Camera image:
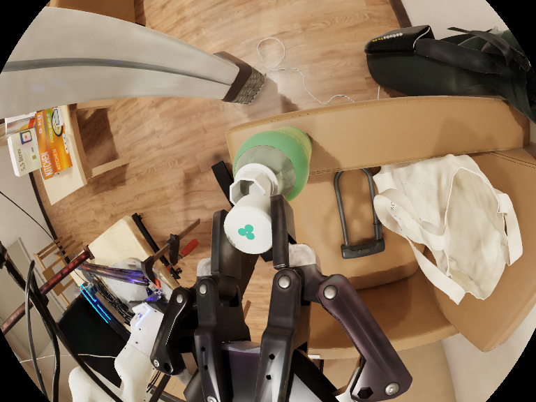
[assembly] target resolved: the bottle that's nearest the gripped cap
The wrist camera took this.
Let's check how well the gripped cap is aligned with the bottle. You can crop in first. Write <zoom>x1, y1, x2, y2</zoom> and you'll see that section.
<zoom>190, 160, 290, 260</zoom>
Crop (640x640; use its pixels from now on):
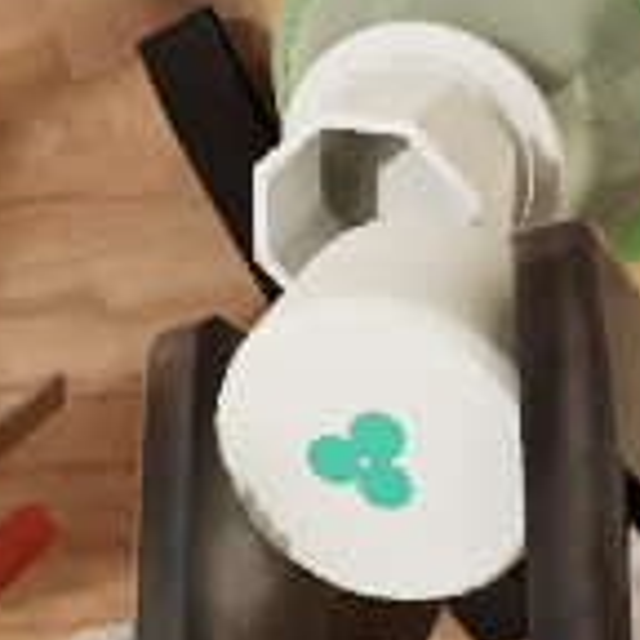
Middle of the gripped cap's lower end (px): (432, 362)
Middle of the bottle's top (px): (361, 229)
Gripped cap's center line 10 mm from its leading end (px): (404, 413)
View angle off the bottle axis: 29°
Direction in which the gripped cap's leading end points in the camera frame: [0.20, -0.39, 0.90]
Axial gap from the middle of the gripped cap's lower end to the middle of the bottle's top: 5 mm
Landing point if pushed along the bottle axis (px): (444, 341)
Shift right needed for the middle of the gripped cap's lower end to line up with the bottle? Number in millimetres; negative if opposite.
-8
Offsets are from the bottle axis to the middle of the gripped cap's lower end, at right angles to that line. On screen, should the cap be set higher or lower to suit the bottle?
higher
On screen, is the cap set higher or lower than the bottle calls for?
lower
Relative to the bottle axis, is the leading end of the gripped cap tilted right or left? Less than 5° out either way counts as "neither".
neither
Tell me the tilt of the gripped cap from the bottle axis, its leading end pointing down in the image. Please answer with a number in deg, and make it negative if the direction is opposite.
1
